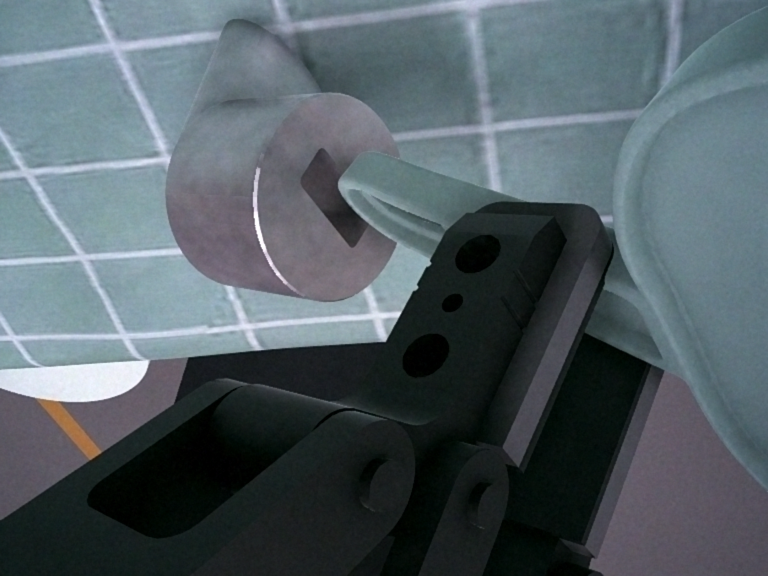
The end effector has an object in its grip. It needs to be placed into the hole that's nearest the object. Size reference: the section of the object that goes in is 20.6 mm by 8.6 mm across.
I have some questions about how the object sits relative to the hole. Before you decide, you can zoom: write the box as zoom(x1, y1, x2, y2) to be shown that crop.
zoom(270, 50, 520, 300)
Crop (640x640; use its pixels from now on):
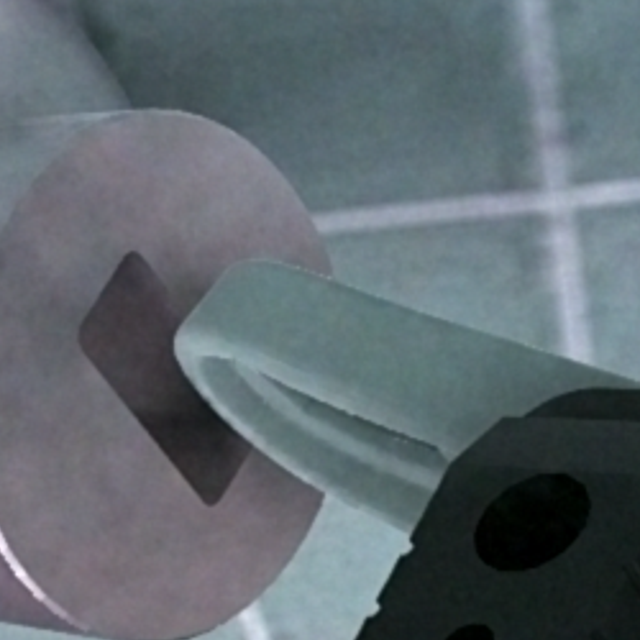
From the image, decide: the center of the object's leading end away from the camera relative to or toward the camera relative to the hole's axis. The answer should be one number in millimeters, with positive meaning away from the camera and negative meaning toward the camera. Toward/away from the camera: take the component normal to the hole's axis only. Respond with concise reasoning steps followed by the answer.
Leading end at (219, 347), hole at (173, 381)
Gap along the axis ≈ 3.3 mm
Pushed straight in, it lands at (191, 346)
Its miss has a component of 16.6 px away from the camera
Scale that way ≈ 8.68 px/mm
Offset = 16.6 / 8.68 = 1.9 mm
So: +1.9
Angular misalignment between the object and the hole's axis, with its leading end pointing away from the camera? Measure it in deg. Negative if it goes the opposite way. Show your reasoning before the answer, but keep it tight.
Leading end at (219, 347)
20 mm back along its center line: (371, 406)
If it were straight, that would be at (406, 353)
The difference has a component of 26.3 px toward the camera
At about 8.6 px/mm, that's 26.3 / 8.6 = 3.1 mm
Its tail end leans asin(3.1 / 20) = 9° that way, so its leading end points away from the camera
So: +9
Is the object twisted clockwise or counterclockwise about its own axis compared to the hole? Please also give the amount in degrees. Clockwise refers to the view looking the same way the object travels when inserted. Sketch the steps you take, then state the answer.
Across its leading end, its midline runs from (186, 384) to (252, 310)
Matched to the hole, that would run from (186, 384) to (253, 311)
So it's rolled about 1° counterclockwise
So: Counterclockwise, 1 degree
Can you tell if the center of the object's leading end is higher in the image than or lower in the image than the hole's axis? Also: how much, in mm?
Higher, 3.0 mm
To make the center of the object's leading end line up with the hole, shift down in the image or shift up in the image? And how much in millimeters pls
Down, 3.0 mm
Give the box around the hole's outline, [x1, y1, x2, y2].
[69, 243, 268, 512]
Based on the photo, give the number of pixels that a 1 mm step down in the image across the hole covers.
12.2
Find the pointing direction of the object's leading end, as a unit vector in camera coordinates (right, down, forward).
[-0.59, -0.31, 0.74]
